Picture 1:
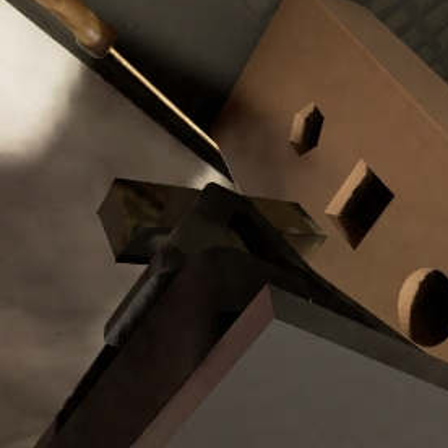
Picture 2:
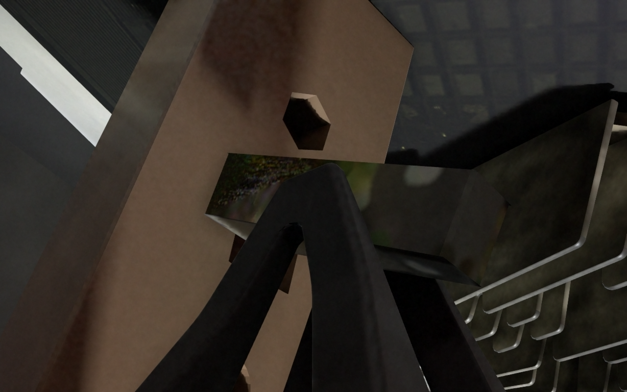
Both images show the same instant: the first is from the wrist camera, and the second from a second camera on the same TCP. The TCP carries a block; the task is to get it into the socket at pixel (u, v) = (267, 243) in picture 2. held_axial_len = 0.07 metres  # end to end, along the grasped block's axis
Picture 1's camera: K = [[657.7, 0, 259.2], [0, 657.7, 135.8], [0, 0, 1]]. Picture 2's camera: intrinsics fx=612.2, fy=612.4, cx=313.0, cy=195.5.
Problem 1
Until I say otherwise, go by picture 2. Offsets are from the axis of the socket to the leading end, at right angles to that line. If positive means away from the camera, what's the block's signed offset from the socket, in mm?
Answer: -15 mm
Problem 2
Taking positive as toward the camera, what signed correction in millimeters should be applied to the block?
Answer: -15 mm
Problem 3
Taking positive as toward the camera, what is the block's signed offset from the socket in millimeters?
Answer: +15 mm
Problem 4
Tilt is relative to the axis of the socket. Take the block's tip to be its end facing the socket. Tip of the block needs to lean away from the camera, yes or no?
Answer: No
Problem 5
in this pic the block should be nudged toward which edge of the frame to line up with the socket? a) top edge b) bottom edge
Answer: b
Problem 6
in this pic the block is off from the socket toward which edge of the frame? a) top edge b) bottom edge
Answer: a
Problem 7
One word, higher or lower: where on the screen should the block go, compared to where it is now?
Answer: lower
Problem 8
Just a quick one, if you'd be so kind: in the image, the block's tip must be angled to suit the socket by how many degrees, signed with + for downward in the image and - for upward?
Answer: +11°
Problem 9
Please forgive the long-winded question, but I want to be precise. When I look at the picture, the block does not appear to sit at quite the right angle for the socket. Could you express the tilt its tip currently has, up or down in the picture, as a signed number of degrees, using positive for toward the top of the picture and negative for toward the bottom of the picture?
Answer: +11°
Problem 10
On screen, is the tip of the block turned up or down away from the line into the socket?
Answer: up
